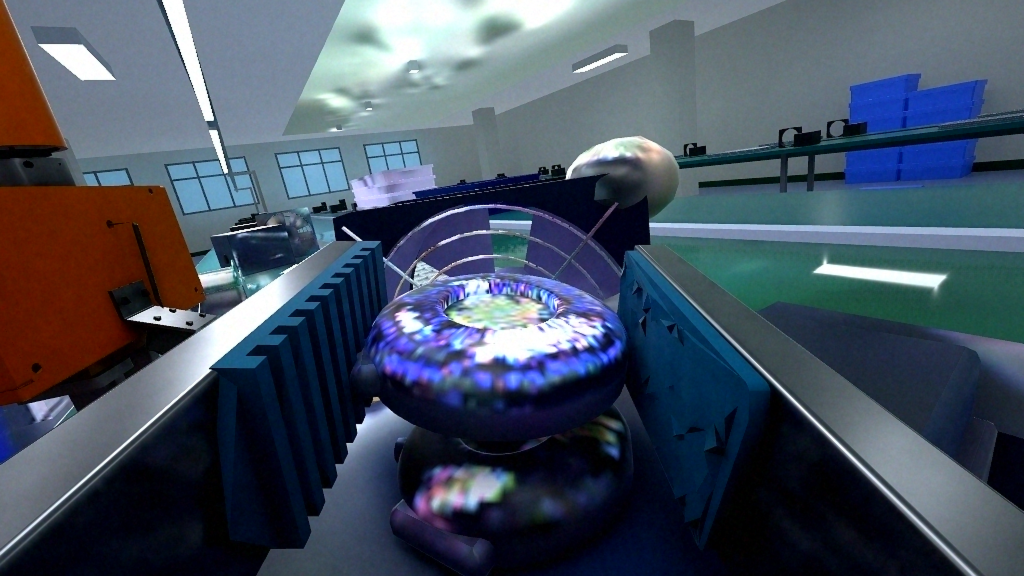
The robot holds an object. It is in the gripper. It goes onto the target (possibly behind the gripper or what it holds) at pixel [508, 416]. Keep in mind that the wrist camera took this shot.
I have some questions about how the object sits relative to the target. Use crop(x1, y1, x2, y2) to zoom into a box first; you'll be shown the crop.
crop(250, 136, 690, 576)
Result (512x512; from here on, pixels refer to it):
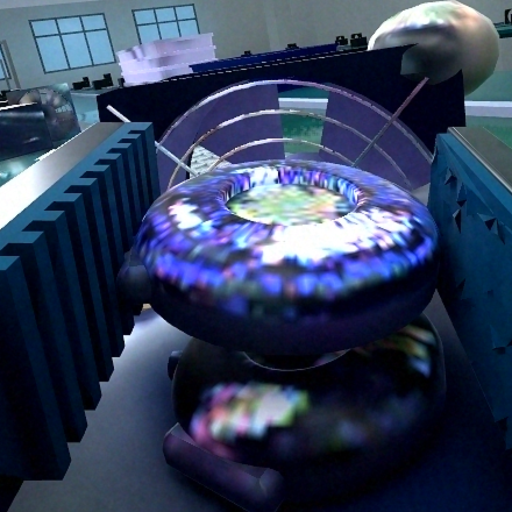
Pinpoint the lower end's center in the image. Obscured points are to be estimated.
(289, 263)
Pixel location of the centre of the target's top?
(301, 325)
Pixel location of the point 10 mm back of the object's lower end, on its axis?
(290, 205)
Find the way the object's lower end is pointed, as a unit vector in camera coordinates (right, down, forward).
[-0.03, 0.94, 0.35]
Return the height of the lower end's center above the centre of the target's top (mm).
11.8 mm
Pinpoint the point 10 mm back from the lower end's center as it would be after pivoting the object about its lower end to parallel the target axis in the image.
(279, 204)
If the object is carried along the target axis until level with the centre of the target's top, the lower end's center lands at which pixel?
(301, 327)
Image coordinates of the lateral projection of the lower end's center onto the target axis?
(289, 261)
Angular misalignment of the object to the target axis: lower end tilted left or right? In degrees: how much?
left, 9.6 degrees
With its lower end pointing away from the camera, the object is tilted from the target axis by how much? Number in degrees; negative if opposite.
5.7
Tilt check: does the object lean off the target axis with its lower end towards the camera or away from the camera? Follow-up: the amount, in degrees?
away, 5.7 degrees
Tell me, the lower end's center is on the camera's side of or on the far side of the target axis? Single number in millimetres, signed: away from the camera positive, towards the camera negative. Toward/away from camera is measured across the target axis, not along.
-0.4
